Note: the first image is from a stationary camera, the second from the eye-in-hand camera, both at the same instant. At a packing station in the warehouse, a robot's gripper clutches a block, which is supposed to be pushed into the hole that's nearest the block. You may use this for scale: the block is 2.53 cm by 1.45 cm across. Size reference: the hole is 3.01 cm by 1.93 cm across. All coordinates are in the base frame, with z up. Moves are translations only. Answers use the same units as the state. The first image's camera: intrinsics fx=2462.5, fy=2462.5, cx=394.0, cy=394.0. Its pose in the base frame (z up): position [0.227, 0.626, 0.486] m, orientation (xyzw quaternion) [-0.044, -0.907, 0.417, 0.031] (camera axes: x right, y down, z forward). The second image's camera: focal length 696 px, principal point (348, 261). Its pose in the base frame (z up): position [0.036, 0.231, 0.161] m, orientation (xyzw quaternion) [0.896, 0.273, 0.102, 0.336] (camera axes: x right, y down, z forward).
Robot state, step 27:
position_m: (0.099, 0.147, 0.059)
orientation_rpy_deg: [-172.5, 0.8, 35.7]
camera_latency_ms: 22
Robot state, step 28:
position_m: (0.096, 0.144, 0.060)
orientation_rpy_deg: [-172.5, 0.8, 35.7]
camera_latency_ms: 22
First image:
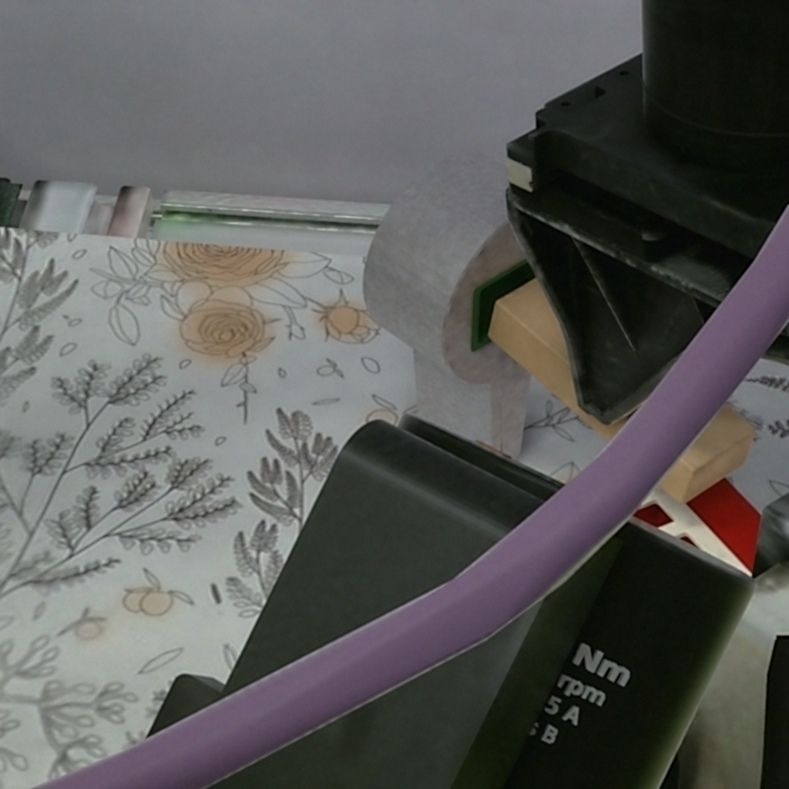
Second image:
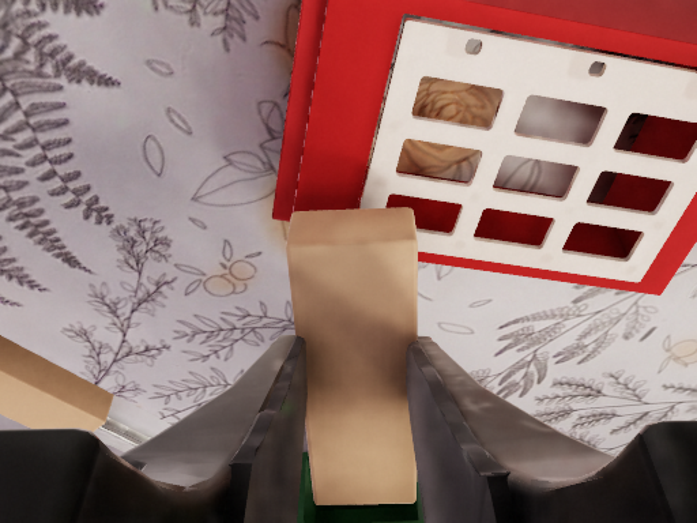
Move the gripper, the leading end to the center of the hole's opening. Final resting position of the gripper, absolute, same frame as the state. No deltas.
(0.097, 0.141, 0.060)
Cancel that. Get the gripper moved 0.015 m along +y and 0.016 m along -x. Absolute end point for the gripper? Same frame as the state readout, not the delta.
(0.080, 0.159, 0.060)
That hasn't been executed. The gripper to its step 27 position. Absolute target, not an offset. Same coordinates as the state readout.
(0.099, 0.147, 0.059)
